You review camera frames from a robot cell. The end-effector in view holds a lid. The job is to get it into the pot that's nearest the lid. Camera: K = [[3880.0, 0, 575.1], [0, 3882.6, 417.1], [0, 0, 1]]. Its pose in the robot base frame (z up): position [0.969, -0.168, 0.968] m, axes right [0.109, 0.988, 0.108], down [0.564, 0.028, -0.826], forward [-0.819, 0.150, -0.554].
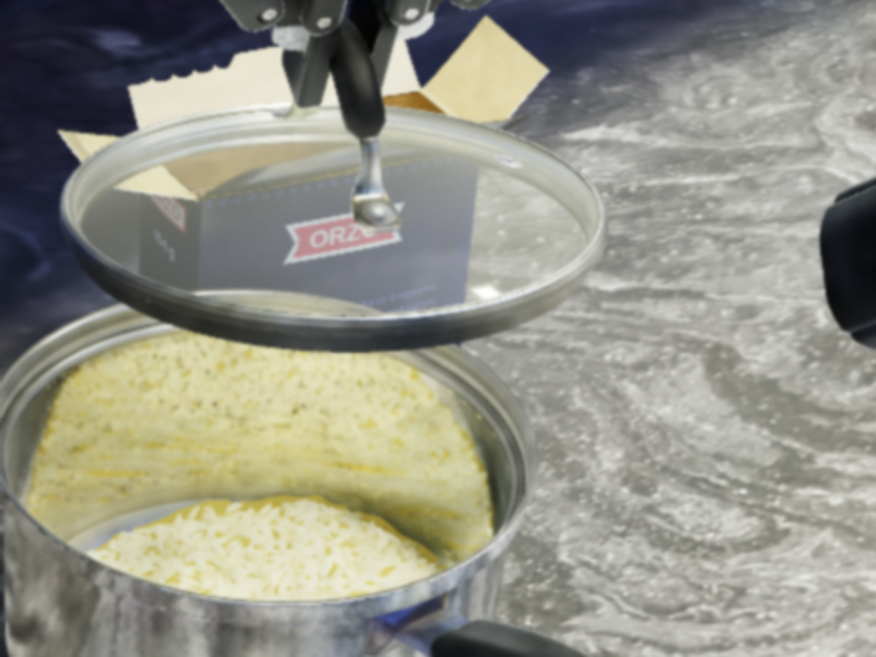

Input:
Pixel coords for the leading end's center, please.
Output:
[334, 242]
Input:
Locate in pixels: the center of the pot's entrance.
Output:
[264, 437]
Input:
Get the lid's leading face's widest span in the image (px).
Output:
520 px
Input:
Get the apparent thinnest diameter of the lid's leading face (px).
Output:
209 px
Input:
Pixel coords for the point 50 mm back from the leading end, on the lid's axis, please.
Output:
[339, 91]
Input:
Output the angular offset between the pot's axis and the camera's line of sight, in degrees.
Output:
55.6°
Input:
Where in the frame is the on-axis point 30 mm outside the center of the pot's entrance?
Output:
[270, 358]
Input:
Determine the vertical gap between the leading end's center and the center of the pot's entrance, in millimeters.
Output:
72 mm
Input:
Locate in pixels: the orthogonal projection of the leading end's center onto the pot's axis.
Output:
[278, 246]
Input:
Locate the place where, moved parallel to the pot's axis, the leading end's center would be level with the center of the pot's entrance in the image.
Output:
[318, 433]
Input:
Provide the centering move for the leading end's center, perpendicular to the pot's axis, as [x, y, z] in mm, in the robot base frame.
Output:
[3.1, -17.3, 0.0]
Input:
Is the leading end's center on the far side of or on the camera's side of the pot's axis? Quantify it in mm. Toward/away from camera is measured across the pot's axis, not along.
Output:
far side, 5 mm
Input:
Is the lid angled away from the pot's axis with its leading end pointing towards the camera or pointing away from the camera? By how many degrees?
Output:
towards, 7.8°
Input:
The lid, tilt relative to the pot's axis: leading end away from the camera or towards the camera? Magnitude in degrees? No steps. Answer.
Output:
towards, 7.8°
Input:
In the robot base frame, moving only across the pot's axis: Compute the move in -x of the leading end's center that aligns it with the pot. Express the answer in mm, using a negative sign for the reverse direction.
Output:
-3
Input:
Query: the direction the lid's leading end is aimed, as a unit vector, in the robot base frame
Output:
[0.14, 0.03, -0.99]
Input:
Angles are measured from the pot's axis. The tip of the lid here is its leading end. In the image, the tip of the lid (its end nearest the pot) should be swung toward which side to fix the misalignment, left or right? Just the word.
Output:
left
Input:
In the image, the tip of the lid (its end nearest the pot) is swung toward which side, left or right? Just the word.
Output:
right
